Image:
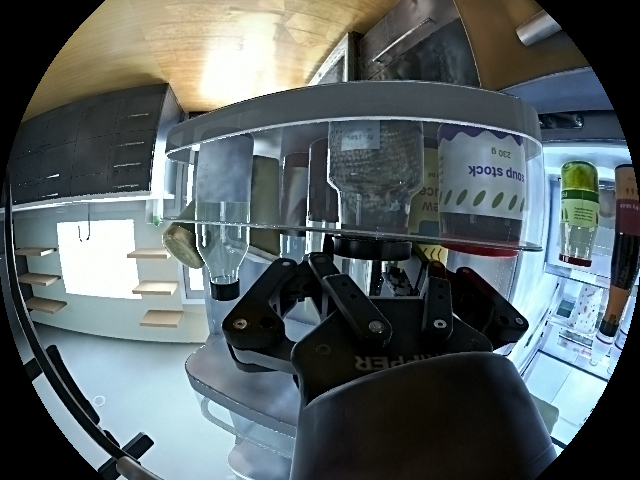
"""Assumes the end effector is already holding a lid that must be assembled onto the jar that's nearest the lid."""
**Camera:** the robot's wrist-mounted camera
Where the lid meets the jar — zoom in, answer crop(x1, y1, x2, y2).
crop(280, 180, 420, 320)
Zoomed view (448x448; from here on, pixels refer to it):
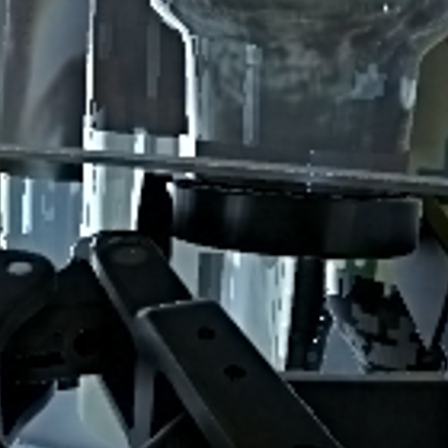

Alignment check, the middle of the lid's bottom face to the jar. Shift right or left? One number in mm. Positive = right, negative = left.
0.0

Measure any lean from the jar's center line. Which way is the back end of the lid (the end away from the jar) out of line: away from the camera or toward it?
Toward it

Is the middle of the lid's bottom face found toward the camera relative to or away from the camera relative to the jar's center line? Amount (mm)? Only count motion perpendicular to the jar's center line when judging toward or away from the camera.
Hard to tell from this view: probably between 17.0 mm toward and 12.0 mm away. A closer look or another angle would help.
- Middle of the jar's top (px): (294, 178)
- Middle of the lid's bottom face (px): (293, 188)
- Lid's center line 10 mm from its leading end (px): (290, 232)
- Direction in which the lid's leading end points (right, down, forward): [0.06, -1.00, -0.06]
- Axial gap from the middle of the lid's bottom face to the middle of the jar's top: 2.3 mm
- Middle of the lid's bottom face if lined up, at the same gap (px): (293, 188)
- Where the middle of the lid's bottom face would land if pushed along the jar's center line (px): (294, 178)
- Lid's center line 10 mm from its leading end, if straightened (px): (289, 232)
